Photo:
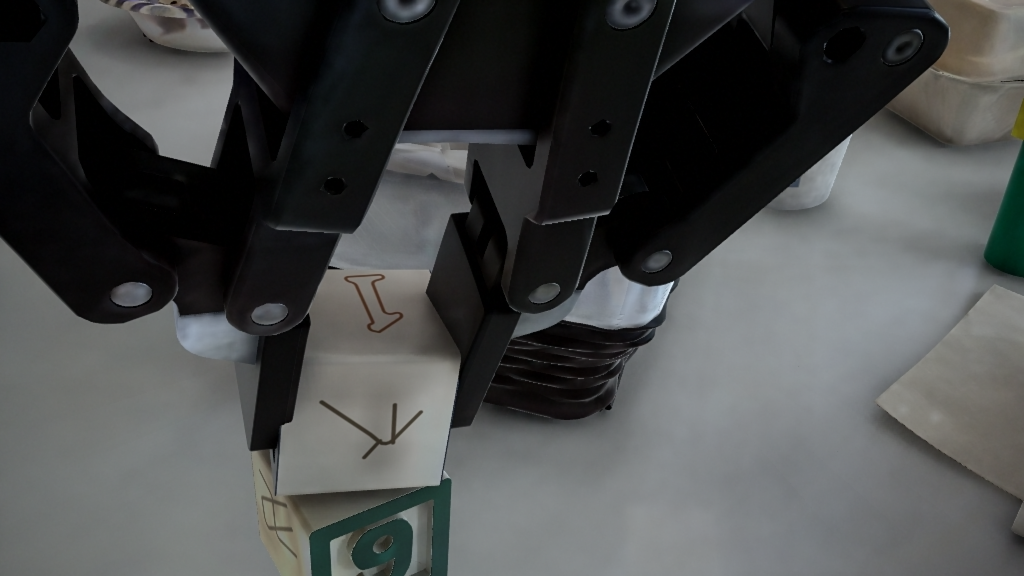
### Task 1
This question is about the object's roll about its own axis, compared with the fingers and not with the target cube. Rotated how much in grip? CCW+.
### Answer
-6°
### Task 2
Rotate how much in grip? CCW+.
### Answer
+6°
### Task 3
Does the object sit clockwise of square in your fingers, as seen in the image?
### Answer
Yes
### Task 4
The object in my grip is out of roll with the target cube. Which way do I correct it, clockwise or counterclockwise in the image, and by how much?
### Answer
Counterclockwise, by 18°.
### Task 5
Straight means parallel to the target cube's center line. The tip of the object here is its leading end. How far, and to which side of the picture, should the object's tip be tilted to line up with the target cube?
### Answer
6° to the right
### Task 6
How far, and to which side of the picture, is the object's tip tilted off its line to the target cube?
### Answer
6° to the left
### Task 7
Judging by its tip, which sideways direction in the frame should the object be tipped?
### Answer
Right
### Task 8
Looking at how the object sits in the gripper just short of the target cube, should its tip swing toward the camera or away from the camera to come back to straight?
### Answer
Its tip should swing 2° away from the camera.
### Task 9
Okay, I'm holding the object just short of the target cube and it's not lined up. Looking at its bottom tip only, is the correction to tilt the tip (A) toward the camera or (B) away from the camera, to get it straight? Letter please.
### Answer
B
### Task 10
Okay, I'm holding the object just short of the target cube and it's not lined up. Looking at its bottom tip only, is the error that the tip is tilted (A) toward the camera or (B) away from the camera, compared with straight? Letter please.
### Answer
A
